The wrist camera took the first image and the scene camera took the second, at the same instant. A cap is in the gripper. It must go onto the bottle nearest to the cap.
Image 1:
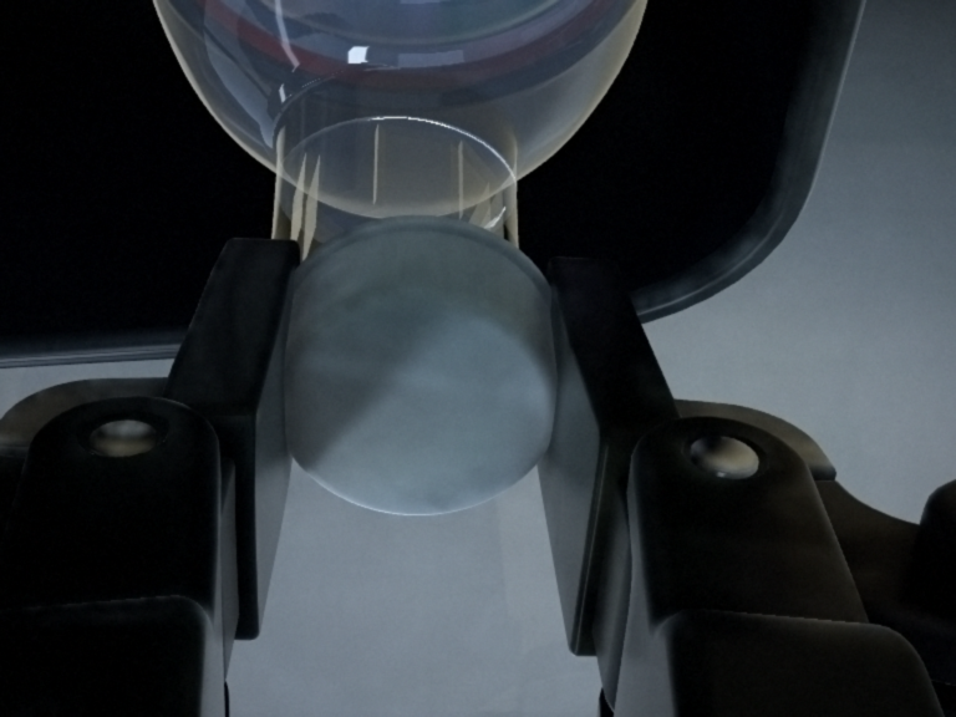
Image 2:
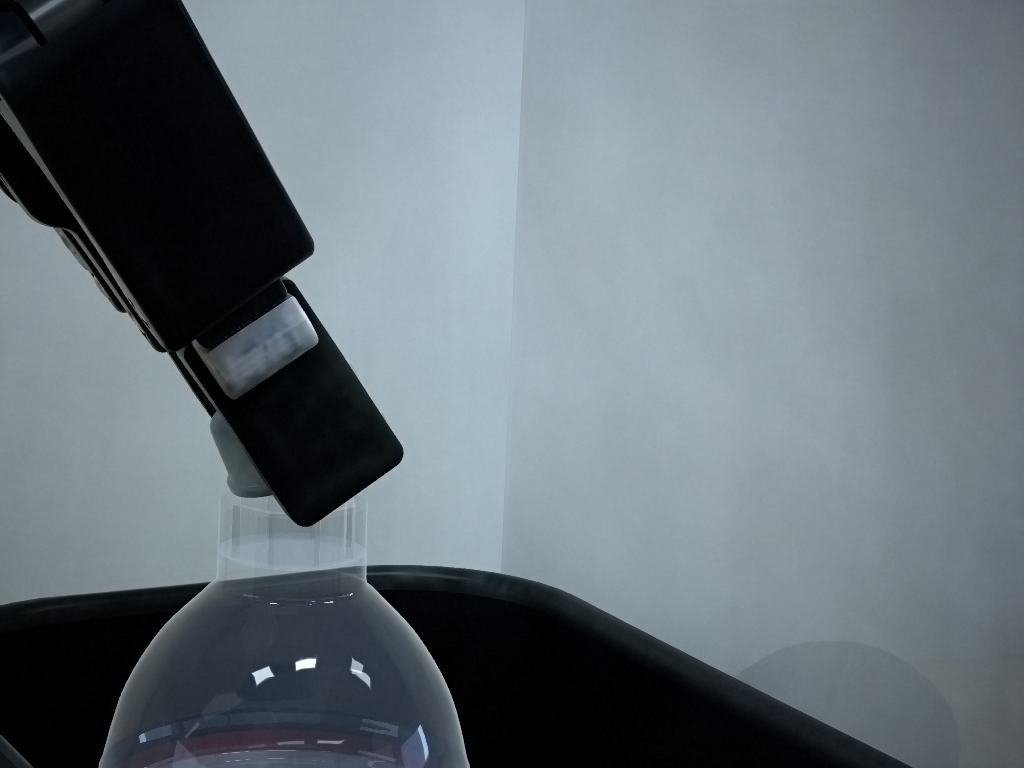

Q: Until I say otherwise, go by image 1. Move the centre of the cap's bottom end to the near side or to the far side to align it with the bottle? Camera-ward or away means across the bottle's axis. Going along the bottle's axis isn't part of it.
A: Near side
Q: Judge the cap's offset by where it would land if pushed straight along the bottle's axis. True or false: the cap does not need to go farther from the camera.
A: True
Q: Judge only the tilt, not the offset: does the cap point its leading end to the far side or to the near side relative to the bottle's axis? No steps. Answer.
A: Far side
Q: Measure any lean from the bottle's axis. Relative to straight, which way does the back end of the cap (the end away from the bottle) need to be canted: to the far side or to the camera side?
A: Far side
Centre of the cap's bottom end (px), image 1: (418, 340)
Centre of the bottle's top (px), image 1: (395, 263)
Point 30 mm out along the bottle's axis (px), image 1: (390, 545)
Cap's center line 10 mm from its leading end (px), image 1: (417, 401)
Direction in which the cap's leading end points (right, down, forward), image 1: [-0.03, -0.59, 0.81]
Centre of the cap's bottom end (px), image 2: (308, 455)
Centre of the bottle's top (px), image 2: (293, 500)
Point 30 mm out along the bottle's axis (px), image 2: (298, 325)
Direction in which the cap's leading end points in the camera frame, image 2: [0.36, 0.88, 0.31]
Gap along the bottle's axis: 7 mm
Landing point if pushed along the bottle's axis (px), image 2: (307, 496)
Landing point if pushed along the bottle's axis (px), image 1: (419, 279)
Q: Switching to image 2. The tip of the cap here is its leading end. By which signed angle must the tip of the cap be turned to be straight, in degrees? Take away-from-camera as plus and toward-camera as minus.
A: -8°
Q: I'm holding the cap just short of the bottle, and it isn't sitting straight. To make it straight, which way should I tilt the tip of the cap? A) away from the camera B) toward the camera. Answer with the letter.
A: B
